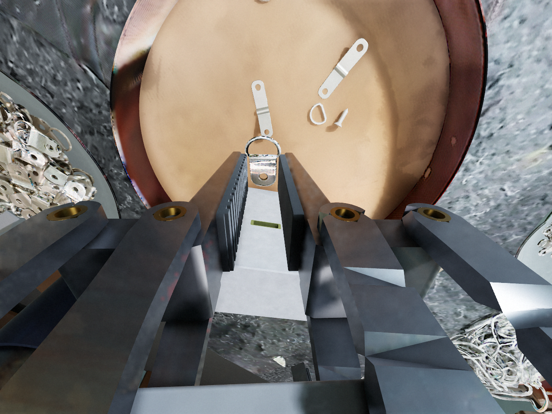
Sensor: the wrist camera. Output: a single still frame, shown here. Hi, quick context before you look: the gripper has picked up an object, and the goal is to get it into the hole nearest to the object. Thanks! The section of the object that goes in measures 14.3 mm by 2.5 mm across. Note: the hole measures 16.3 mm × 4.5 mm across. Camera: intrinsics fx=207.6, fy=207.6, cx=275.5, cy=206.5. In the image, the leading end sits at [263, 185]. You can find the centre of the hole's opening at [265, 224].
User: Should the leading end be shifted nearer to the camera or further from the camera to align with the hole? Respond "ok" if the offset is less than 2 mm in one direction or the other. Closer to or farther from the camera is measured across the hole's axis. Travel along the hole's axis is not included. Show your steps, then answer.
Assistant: Leading end at [263, 185], hole at [265, 224]
Gap along the axis ≈ 26.9 mm
Pushed straight in, it lands at [257, 222]
Its miss has a component of 0.0 px nearer to the camera
Scale that way ≈ 0.91 px/mm
Offset = 0.0 / 0.91 = 0.0 mm
Answer: ok

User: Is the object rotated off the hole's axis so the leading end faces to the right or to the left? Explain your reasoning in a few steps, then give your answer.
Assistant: Leading end at [263, 185]
30 mm back along its center line: [262, 137]
If it were straight, that would be at [272, 133]
The difference has a component of 8.5 px to the left
At about 2.03 px/mm, that's 8.5 / 2.03 = 4.2 mm
Its tail end leans asin(4.2 / 30) = 8° that way, so its leading end points to the right
Answer: right

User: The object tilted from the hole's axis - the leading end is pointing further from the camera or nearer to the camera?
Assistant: further

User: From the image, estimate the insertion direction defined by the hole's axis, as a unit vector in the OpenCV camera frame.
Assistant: [-0.18, 0.84, 0.51]

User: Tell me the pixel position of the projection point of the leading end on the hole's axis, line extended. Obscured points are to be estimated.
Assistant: [273, 187]
